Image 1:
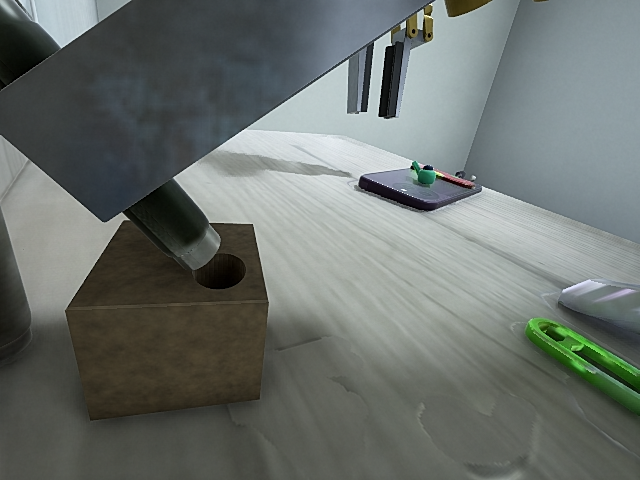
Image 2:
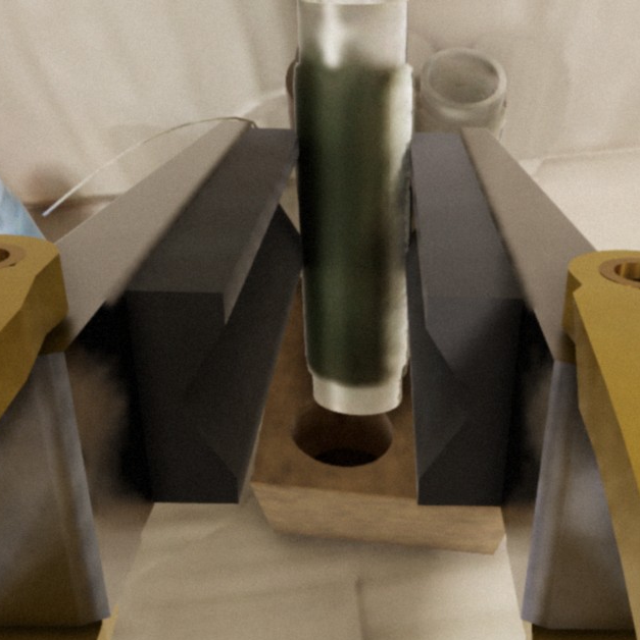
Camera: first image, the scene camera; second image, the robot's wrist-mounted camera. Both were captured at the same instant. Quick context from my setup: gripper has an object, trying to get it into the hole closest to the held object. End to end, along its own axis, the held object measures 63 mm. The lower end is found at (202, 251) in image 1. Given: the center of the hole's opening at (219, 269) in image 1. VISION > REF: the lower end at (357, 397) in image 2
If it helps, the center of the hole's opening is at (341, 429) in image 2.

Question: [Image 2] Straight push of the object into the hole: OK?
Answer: Not yet. Tilt the object's top 4 degrees left and 36 degrees closer to the camera, pivoting on its lower end. Shift the object 3.3 mm left and 4.0 mm closer to the camera. Then push it straight in.
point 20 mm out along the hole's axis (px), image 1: (221, 198)
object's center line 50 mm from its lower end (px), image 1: (24, 59)
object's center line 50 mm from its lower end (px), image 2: (353, 95)
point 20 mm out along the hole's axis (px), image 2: (335, 382)
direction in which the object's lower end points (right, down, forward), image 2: [-0.02, 0.86, 0.51]
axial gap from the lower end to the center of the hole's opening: 4.2 mm
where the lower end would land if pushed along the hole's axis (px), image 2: (358, 406)
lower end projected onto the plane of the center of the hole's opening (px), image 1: (202, 265)
